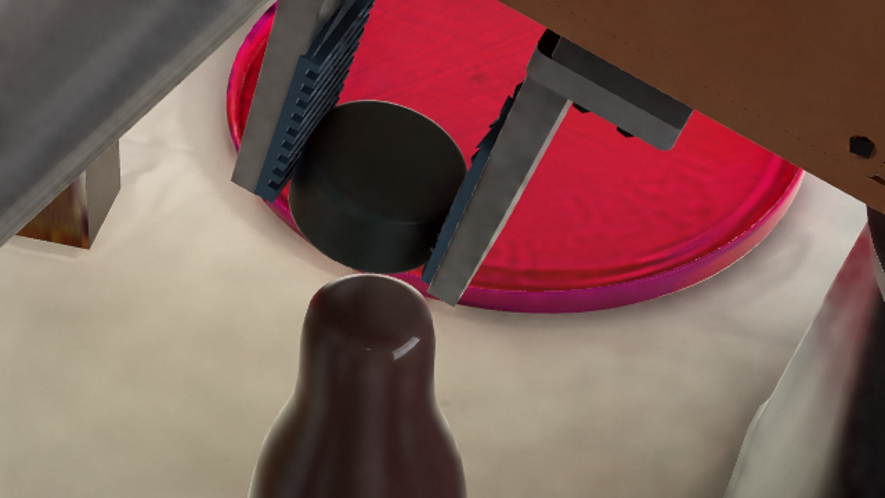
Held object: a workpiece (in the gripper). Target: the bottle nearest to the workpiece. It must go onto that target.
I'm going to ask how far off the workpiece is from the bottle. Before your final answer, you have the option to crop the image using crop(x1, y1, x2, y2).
crop(220, 128, 590, 498)
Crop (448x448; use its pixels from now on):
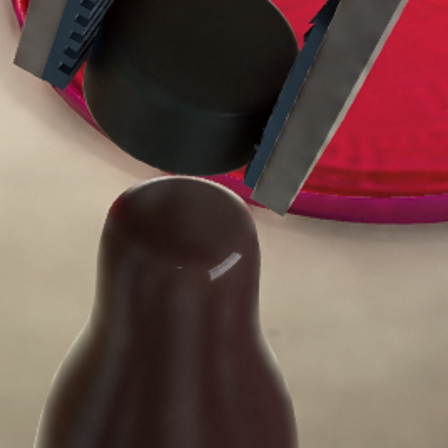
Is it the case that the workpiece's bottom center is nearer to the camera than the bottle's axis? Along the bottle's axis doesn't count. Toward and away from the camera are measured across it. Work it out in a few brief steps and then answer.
Bottom at (179, 101), bottle at (181, 216)
Gap along the axis ≈ 26.9 mm
Pushed straight on, it lands at (172, 226)
Its miss has a component of 10.0 px nearer to the camera
Scale that way ≈ 4.19 px/mm
Offset = 10.0 / 4.19 = 2.4 mm
So: Yes
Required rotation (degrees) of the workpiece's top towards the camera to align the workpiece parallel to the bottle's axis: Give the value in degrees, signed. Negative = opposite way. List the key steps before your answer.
Bottom at (179, 101)
10 mm back along its center line: (195, 58)
If it were straight, that would be at (182, 51)
The difference has a component of 4.2 px nearer to the camera
At about 4.15 px/mm, that's 4.2 / 4.15 = 1.0 mm
Its top leans asin(1.0 / 10) = 6° that way, so its bottom points further from the camera
So: -6
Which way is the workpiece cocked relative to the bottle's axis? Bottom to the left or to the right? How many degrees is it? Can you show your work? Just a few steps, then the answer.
Bottom at (179, 101)
10 mm back along its center line: (195, 58)
If it were straight, that would be at (182, 51)
The difference has a component of 14.0 px to the right
At about 6.47 px/mm, that's 14.0 / 6.47 = 2.2 mm
Its top leans asin(2.2 / 10) = 13° that way, so its bottom points to the left
So: Left, 13°
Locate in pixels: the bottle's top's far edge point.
(183, 173)
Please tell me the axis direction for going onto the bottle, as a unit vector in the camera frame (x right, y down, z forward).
[-0.06, 0.75, 0.66]
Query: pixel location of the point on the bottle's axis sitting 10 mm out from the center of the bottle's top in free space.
(183, 171)
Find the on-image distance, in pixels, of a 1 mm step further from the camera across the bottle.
4.2
